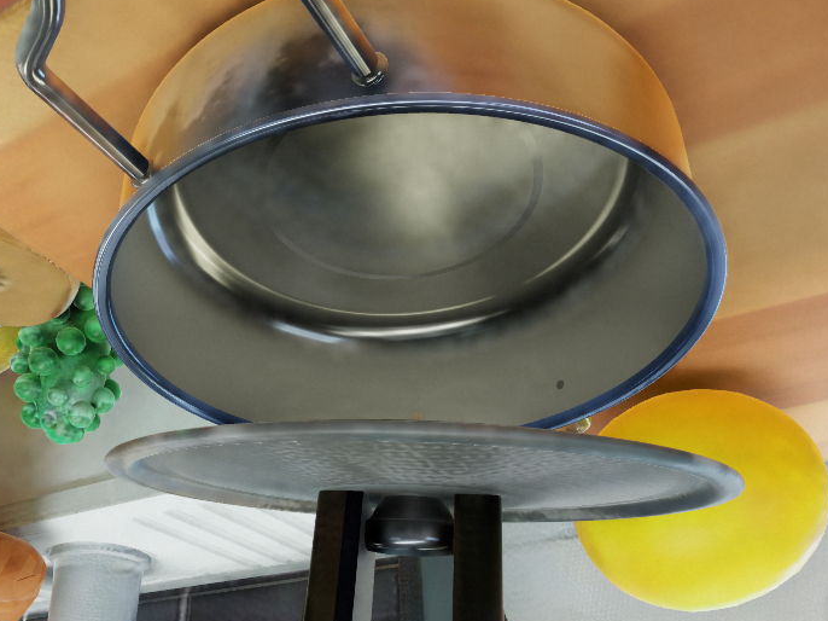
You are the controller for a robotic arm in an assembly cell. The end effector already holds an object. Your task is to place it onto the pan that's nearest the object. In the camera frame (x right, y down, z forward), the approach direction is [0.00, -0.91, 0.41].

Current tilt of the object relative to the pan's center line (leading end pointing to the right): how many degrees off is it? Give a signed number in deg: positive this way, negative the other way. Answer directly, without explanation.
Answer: 4

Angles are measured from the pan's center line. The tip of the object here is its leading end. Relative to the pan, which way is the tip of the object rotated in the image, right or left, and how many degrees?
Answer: Right, 4 degrees
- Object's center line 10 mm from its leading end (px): (411, 537)
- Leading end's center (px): (413, 477)

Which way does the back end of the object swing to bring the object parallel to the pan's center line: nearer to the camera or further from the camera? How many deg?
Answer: 13 degrees nearer
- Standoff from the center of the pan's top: 20 mm

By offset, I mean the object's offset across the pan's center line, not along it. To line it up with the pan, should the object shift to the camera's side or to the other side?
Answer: the camera's side
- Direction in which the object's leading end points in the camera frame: [0.05, -0.98, 0.19]
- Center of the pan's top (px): (402, 339)
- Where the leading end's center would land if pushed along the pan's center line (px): (409, 369)
